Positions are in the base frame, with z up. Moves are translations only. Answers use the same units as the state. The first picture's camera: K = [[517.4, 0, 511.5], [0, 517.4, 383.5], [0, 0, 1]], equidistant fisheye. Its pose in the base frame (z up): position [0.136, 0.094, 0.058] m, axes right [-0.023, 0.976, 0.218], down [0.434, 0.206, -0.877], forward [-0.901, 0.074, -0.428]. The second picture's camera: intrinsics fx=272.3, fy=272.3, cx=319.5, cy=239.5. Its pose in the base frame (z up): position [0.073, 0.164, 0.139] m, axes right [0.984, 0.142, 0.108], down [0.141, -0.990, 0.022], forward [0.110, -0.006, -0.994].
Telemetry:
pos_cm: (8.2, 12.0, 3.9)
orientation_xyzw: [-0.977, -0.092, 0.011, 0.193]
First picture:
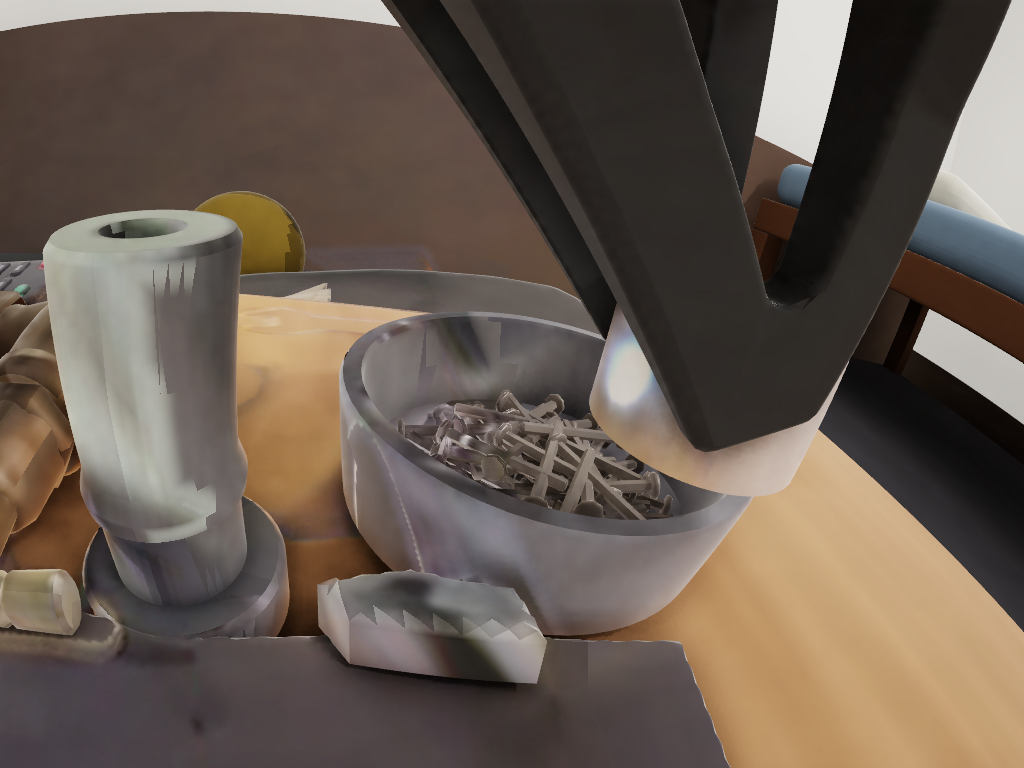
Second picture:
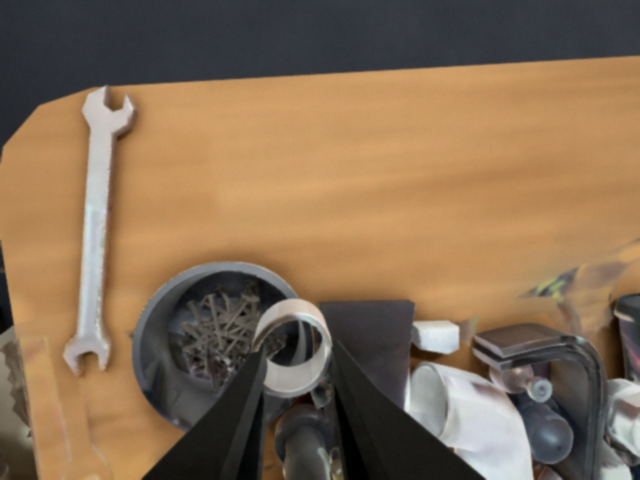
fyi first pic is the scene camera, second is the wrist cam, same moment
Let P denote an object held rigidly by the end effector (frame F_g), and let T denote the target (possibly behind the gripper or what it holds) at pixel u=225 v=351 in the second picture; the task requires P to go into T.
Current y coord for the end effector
12.0
